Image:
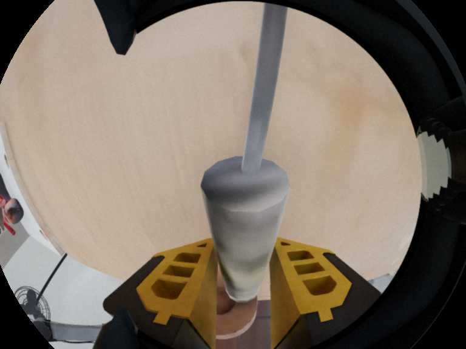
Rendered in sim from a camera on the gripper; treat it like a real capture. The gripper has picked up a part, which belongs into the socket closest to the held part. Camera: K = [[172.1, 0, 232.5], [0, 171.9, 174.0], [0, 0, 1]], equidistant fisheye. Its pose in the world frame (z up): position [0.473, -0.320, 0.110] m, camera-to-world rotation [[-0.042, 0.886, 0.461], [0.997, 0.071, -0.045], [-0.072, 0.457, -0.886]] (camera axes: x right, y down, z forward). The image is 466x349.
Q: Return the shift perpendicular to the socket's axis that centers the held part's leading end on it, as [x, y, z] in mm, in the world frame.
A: [2.1, -19.3, 9.8]
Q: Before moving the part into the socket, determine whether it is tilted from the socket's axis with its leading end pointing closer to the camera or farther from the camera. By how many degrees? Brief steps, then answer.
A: Leading end at (242, 287)
50 mm back along its center line: (244, 265)
If it were straight, that would be at (240, 253)
The difference has a component of 11.9 px closer to the camera
At about 1.36 px/mm, that's 11.9 / 1.36 = 8.8 mm
Its tail end leans asin(8.8 / 50) = 10° that way, so its leading end points farther from the camera
Answer: Farther, 10°
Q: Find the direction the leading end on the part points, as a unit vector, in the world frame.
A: [0.98, 0.05, -0.17]
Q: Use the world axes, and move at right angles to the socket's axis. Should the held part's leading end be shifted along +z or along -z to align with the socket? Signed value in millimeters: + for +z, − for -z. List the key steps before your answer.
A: Move right ≈ -21.3 mm, along [-0.11, 0.96, -0.26]
Move farther from the camera ≈ -4.4 mm, along [0.03, -0.26, -0.97]
z: -21.3 × -0.26 + -4.4 × -0.97 = 9.8 mm
Answer: +9.8
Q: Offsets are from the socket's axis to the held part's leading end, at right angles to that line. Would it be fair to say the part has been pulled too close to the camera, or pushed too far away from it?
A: pushed
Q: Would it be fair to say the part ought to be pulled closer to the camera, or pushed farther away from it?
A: pulled
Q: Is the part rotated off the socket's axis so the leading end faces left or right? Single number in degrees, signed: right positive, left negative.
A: -1
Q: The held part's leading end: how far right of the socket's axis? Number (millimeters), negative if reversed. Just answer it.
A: +21.3
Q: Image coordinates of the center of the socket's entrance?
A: (218, 300)
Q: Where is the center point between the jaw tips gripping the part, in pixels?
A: (243, 243)
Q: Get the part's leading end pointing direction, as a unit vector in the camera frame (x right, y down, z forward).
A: [0.02, 0.80, 0.60]
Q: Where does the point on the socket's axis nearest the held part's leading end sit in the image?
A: (217, 297)
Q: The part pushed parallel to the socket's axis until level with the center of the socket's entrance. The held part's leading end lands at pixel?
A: (242, 291)
